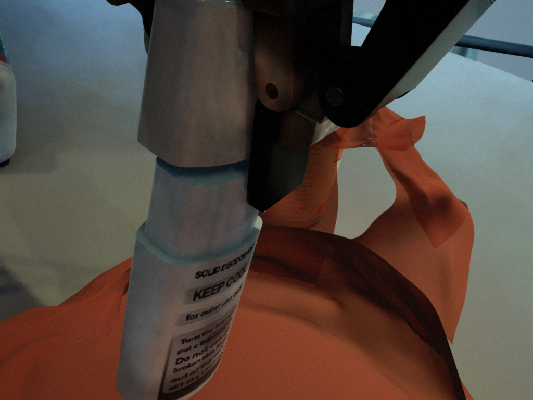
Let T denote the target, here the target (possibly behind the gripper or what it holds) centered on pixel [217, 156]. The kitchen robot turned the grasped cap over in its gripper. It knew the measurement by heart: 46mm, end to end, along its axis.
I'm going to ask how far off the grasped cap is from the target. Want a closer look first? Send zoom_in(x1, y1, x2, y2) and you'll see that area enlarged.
zoom_in(80, 0, 360, 280)
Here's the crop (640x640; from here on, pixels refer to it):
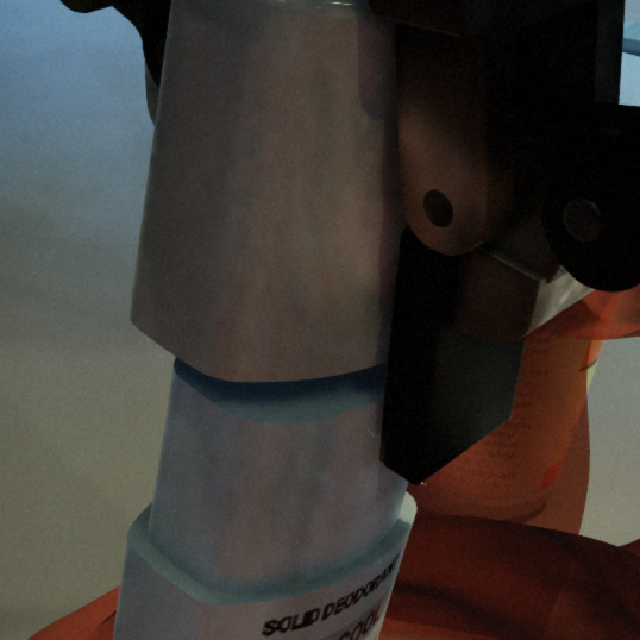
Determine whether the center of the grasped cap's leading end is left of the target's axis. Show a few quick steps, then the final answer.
Lower end at (296, 311), target at (314, 356)
Gap along the axis ≈ 5.6 mm
Pushed straight on, it lands at (289, 348)
Its miss has a component of 26.3 px left
Scale that way ≈ 7.51 px/mm
Offset = 26.3 / 7.51 = 3.5 mm
=> yes
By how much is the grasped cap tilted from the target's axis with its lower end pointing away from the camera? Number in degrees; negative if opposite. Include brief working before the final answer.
If it were straight, the grasped cap would be seen about 64° from end-on
It's seen about 64° from end-on
Its upper end leans 64 - 64 = 0°
=> 0
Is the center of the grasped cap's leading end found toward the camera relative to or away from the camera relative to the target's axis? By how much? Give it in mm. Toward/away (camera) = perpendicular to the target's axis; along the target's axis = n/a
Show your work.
Lower end at (296, 311), target at (314, 356)
Gap along the axis ≈ 5.6 mm
Pushed straight on, it lands at (289, 348)
Its miss has a component of 3.0 px away from the camera
Scale that way ≈ 3.51 px/mm
Offset = 3.0 / 3.51 = 0.9 mm
=> away, 0.9 mm
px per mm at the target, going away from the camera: 3.5
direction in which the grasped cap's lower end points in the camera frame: [-0.23, 0.82, 0.52]
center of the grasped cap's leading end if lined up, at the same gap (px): (322, 319)
